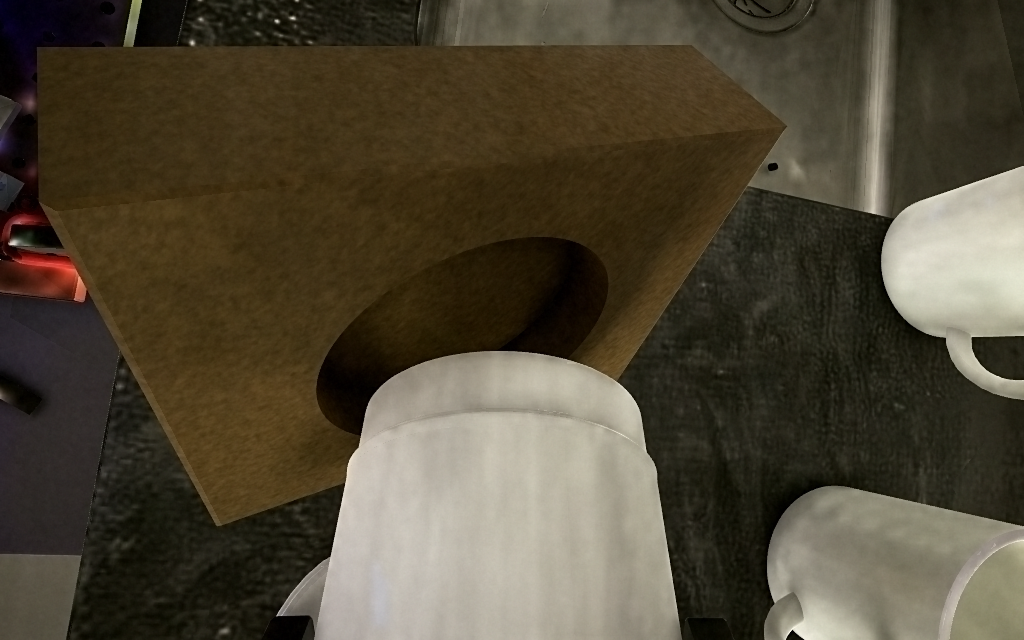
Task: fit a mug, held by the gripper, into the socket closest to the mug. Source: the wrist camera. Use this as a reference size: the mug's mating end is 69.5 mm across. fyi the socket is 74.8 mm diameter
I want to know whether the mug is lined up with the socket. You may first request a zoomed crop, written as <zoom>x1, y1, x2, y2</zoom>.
<zoom>210, 100, 750, 640</zoom>
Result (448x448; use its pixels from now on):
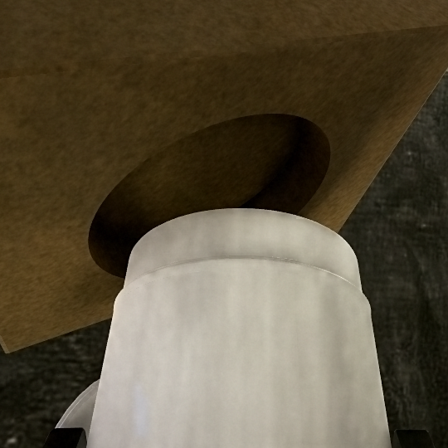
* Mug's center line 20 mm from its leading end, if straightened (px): (274, 329)
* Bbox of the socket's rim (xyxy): [88, 113, 330, 280]
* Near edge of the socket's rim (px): (183, 137)
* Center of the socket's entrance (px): (219, 209)
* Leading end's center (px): (243, 268)
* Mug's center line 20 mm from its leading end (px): (242, 335)
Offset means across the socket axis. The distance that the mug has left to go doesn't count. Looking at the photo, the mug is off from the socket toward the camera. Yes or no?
No
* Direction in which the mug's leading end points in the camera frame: [0.01, -0.79, 0.61]
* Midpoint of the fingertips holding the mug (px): (239, 430)
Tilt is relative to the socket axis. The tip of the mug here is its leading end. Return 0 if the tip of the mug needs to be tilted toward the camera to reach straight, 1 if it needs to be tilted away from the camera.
0
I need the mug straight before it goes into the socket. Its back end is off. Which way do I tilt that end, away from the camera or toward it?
Away from the camera.
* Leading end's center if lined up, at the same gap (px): (241, 252)
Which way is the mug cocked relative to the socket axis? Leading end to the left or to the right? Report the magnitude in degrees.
Right, 25°
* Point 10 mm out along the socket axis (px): (233, 237)
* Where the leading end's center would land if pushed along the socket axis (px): (222, 227)
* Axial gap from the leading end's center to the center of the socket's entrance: 15.3 mm
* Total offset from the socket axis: 11.6 mm
